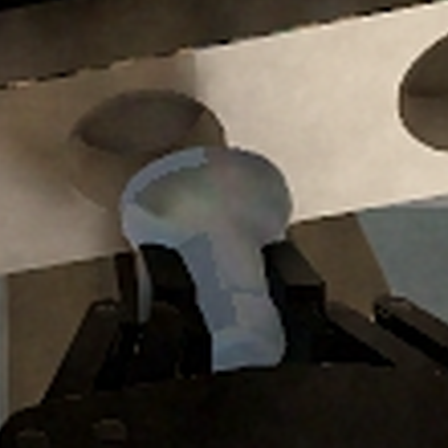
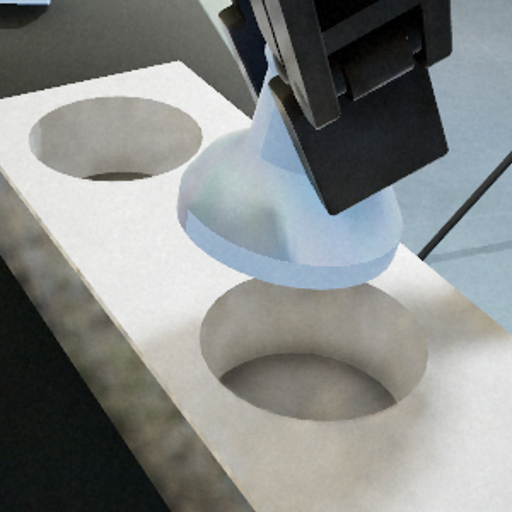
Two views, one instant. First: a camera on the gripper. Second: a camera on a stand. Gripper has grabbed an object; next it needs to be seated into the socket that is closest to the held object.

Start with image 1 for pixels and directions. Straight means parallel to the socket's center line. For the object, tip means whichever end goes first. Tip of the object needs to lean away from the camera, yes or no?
Yes
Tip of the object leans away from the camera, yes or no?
No
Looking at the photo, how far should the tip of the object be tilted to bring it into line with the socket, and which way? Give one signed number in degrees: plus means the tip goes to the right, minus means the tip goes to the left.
-2°
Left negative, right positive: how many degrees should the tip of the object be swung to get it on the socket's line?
-2°
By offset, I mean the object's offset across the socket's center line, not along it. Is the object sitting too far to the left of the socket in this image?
No
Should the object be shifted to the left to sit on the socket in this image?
Yes
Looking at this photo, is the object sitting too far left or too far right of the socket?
It's sitting too far right.
